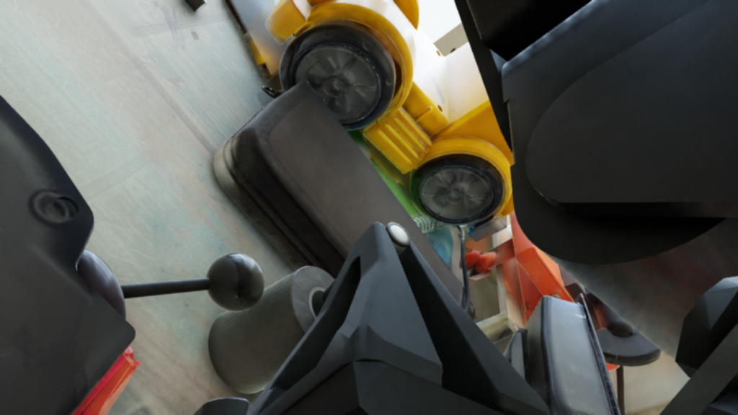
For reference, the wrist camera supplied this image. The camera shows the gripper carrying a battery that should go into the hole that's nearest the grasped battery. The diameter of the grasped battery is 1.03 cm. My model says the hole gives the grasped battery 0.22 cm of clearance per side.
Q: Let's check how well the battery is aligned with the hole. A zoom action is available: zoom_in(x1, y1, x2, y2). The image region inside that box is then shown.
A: zoom_in(280, 260, 380, 360)
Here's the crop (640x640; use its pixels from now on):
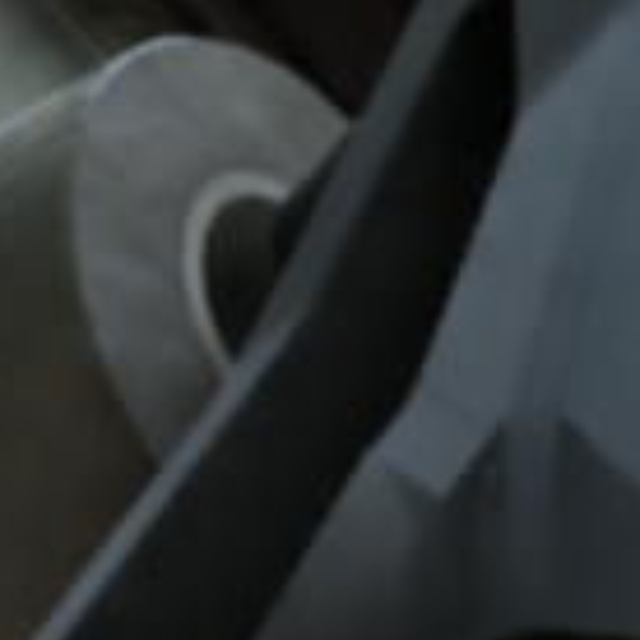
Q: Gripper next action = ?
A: Swing the battery's rear end 14° toward the bottom of the picture and 9° further from the camera, pivoting on its leading end. Shift the battery 4 mm nearer to the camera. Then slide it straight in.
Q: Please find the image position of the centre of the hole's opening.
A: (286, 308)
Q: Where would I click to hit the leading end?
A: (327, 275)
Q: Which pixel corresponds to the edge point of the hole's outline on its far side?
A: (347, 276)
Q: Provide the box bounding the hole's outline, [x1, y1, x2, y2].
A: [201, 194, 367, 425]
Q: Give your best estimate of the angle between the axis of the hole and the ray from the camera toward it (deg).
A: 55
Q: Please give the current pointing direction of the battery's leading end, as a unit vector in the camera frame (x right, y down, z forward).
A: [-0.57, 0.64, 0.51]
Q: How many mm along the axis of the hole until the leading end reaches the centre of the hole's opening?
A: 1 mm
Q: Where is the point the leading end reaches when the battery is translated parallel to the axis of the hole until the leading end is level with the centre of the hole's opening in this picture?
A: (313, 282)
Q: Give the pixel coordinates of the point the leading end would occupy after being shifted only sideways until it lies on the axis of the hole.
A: (300, 300)
